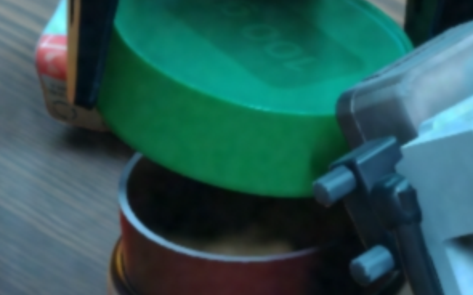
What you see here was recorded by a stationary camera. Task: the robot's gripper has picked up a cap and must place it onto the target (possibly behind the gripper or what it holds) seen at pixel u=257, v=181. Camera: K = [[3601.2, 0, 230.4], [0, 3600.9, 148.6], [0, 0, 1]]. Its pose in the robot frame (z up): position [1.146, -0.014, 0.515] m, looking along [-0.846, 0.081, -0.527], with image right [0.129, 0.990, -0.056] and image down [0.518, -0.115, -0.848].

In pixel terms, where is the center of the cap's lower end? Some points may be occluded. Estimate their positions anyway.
(246, 113)
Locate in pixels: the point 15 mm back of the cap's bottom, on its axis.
(260, 52)
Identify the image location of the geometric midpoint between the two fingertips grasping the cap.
(247, 117)
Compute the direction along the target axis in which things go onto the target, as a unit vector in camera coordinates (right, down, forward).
[0.06, 0.85, 0.53]
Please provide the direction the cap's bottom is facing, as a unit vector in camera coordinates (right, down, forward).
[-0.20, 0.85, 0.49]
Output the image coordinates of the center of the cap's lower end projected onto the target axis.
(254, 141)
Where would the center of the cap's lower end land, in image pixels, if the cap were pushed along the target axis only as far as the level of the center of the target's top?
(248, 153)
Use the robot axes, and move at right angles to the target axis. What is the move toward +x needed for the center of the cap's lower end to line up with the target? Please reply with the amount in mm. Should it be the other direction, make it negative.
11.6
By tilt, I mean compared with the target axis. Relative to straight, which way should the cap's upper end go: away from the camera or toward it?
Its upper end should go toward the camera.
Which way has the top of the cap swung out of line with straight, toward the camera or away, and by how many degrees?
Away from the camera, 2°
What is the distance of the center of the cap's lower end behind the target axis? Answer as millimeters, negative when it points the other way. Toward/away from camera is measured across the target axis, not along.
11.5
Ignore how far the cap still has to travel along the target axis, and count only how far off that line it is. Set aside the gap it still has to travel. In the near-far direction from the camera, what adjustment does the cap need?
Move it nearer the camera.
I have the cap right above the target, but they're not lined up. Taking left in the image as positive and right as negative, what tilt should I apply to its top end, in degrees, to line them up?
15°
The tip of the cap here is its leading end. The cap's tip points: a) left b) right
a
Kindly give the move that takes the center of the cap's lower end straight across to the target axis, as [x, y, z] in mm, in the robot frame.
[11.6, 0.2, 0.0]
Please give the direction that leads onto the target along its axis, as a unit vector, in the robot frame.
[0.00, 0.00, -1.00]
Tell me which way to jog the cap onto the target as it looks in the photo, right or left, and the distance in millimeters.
Right, 1.4 millimeters
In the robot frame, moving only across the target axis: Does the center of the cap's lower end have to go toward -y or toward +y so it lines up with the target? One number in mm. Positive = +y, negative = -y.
0.2
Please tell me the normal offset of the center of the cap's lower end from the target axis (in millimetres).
11.6 mm
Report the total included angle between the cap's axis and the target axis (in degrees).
15°
